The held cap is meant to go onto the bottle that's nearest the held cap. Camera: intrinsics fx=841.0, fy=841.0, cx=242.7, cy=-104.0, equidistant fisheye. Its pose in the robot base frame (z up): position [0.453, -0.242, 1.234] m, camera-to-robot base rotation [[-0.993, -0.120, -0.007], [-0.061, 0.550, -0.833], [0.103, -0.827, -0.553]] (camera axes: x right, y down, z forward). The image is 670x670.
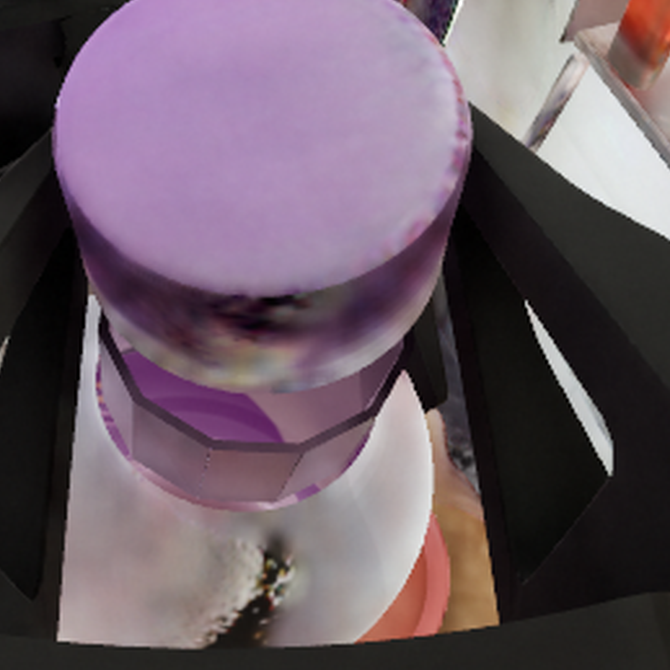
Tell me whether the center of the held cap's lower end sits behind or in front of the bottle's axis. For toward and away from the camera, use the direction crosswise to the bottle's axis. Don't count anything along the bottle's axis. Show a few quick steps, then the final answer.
Bottom at [262, 223], bottle at [260, 308]
Gap along the axis ≈ 6.1 mm
Pushed straight on, it lands at [257, 247]
Its miss has a component of 59.4 px away from the viewer
Scale that way ≈ 6.12 px/mm
Offset = 59.4 / 6.12 = 9.7 mm
So: behind
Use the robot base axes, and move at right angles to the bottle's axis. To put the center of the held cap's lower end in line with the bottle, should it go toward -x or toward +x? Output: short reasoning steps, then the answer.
Move to the right ≈ 2.3 mm, along [-0.99, 0.15, 0.00]
Move away from the viewer ≈ -9.7 mm, along [-0.15, -0.99, 0.00]
x: 2.3 × -0.99 + -9.7 × -0.15 = -0.8 mm
So: -x
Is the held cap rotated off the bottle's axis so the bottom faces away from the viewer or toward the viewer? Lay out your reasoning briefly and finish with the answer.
Bottom at [262, 223]
20 mm back along its center line: [262, 143]
If it were straight, that would be at [283, 129]
The difference has a component of 16.2 px toward the viewer
At about 6.46 px/mm, that's 16.2 / 6.46 = 2.5 mm
Its rear end leans asin(2.5 / 20) = 7° that way, so its bottom points away from the viewer
So: away
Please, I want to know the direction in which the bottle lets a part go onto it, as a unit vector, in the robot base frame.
[0.00, 0.00, -1.00]
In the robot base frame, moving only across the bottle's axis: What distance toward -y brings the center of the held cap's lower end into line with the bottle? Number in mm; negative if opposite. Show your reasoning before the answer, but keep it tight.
Move to the right ≈ 2.3 mm, along [-0.99, 0.15, 0.00]
Move away from the viewer ≈ -9.7 mm, along [-0.15, -0.99, 0.00]
y: 2.3 × 0.15 + -9.7 × -0.99 = 9.9 mm
So: -9.9
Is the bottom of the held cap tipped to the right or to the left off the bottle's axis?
right
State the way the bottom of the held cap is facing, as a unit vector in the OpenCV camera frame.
[0.02, 0.77, 0.64]
